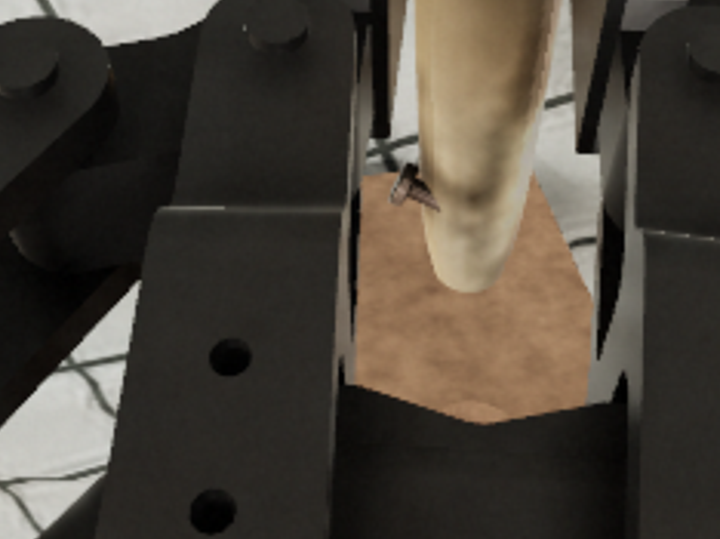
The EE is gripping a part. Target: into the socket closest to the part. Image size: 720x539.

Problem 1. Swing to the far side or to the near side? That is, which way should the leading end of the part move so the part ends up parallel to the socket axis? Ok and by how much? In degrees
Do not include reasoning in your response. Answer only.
2.5° to the near side
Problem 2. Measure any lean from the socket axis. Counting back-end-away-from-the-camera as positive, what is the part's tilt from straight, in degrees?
-2.5 degrees
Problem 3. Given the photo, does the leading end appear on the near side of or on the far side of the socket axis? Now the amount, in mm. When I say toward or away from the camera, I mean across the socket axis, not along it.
8.5 mm to the far side
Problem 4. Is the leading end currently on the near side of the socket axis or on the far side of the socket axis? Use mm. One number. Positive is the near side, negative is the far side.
-8.5
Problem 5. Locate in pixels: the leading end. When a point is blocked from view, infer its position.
[468, 266]
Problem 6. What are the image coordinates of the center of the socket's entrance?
[471, 445]
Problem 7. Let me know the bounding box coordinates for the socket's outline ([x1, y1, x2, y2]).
[417, 401, 525, 493]
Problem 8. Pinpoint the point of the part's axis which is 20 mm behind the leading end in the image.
[475, 165]
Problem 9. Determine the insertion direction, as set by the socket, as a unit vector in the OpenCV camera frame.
[-0.06, 0.80, 0.60]
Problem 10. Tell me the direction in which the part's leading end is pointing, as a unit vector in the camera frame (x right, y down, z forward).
[-0.04, 0.77, 0.64]
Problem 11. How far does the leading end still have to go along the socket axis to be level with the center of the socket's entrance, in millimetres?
30.3 mm
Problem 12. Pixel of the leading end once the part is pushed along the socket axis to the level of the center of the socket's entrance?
[455, 399]
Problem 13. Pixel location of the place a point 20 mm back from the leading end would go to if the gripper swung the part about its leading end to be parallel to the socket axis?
[478, 161]
